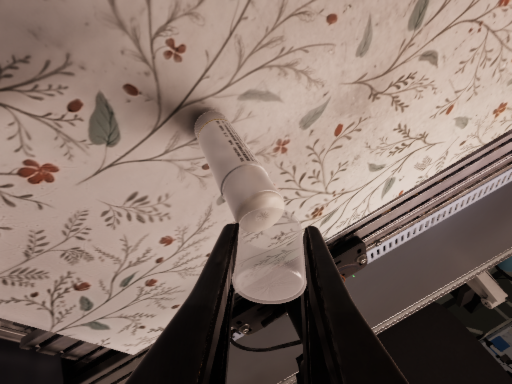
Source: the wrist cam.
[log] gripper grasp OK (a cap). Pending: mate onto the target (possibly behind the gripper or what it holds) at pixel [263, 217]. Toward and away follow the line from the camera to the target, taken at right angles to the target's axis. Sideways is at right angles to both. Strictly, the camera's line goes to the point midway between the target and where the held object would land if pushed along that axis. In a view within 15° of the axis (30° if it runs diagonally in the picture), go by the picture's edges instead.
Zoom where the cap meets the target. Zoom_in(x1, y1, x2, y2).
zoom_in(210, 210, 340, 340)
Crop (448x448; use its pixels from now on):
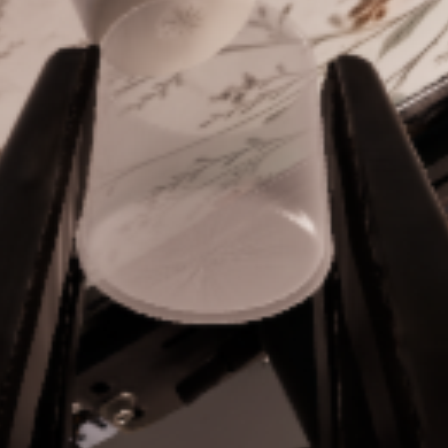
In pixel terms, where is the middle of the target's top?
x=184, y=24
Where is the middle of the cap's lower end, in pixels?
x=205, y=69
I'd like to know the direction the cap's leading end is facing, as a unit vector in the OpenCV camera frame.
[0.05, -0.64, 0.77]
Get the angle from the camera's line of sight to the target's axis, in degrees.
50°
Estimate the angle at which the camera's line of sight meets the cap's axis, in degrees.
48°
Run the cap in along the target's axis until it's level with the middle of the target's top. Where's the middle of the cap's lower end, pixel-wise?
x=181, y=26
